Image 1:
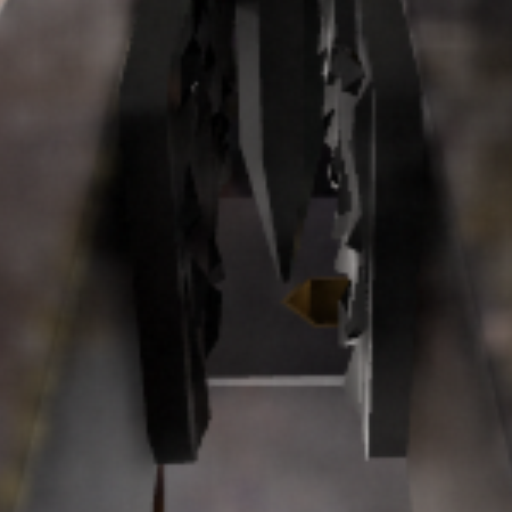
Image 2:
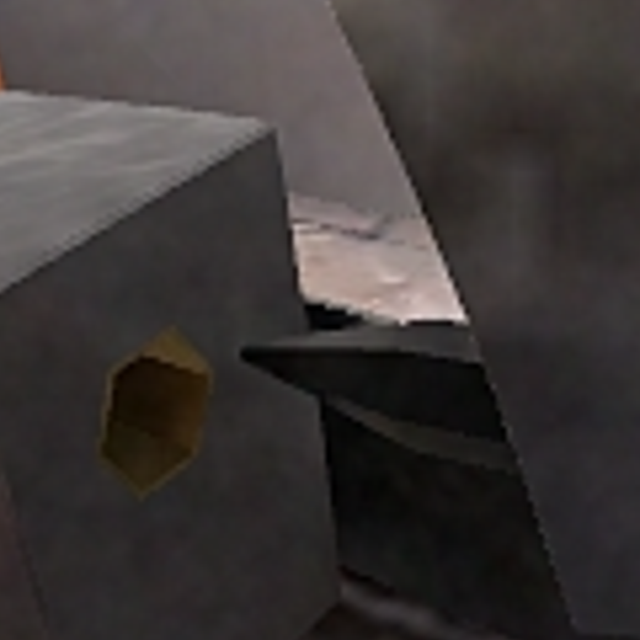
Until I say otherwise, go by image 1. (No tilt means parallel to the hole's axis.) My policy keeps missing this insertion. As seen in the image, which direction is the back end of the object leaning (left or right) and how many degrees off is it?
Left, 2 degrees
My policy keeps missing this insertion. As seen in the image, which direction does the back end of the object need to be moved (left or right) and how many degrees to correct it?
Right, 2 degrees
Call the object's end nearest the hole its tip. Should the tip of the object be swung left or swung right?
It should be swung left.
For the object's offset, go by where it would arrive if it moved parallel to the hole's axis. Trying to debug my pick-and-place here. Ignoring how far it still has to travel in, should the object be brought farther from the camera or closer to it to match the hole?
Farther
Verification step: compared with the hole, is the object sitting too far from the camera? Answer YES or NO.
NO
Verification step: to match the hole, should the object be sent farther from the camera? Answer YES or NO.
YES
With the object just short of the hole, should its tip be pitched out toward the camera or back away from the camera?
Out toward the camera
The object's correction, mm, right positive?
5 mm
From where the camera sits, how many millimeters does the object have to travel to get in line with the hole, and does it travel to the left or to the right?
5 mm, to the right
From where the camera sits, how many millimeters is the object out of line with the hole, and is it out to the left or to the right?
5 mm, to the left
